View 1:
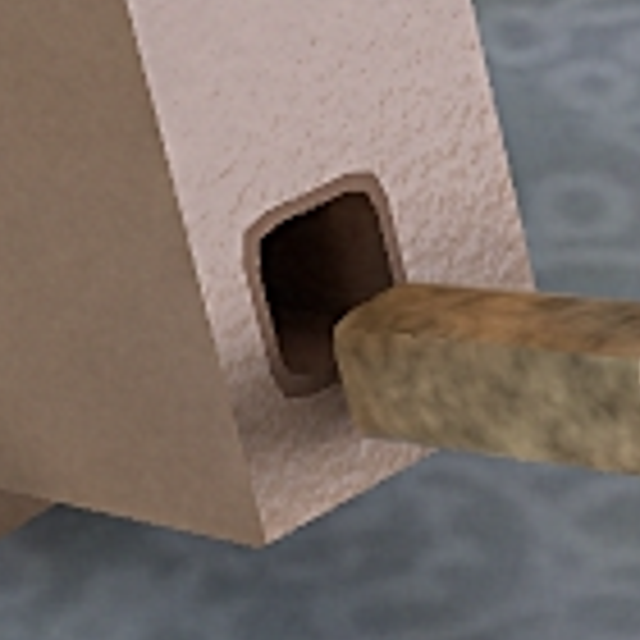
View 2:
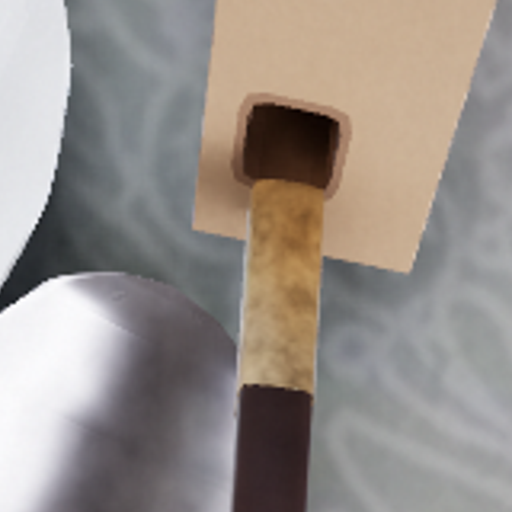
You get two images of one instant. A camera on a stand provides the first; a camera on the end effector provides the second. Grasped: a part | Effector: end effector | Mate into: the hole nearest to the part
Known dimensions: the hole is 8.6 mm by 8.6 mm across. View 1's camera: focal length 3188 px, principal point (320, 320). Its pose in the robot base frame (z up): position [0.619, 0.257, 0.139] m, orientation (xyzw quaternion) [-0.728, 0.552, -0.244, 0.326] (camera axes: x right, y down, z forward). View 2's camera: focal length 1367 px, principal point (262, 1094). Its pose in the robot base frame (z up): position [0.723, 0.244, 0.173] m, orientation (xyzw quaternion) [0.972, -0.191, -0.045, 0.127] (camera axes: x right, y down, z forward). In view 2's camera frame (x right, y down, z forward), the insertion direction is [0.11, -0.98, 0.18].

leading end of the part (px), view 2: (285, 203)
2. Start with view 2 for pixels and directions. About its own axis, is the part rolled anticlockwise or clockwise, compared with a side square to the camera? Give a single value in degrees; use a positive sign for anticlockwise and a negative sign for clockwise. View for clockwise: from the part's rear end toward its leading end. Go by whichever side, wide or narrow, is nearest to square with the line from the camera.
-5
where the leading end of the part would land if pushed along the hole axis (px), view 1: (353, 354)
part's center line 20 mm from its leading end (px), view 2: (274, 392)
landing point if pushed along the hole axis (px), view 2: (287, 187)
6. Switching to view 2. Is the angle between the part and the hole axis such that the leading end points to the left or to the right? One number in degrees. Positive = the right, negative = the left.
-3
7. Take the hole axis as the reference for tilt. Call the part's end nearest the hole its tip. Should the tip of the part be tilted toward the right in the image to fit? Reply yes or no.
yes
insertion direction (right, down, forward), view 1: [-0.64, -0.09, 0.76]
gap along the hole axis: 1.8 mm
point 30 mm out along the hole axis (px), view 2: (255, 440)
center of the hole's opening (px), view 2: (290, 149)
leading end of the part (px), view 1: (376, 357)
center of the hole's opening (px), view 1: (329, 284)
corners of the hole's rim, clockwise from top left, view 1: (250, 236), (370, 179), (405, 329), (288, 390)
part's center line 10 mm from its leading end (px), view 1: (514, 373)
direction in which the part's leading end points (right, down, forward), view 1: [-0.68, -0.07, 0.73]
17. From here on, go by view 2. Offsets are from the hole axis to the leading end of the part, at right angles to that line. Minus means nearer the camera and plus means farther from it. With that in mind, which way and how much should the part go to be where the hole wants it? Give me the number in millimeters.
-4.2 mm
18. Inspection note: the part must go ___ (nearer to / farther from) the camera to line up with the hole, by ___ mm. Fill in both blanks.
Nearer to, 4.2 mm
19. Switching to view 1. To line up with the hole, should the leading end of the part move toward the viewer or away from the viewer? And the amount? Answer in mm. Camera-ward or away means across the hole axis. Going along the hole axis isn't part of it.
toward, 2.3 mm
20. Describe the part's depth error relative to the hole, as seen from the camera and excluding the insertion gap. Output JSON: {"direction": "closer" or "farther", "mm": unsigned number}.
{"direction": "farther", "mm": 2.3}
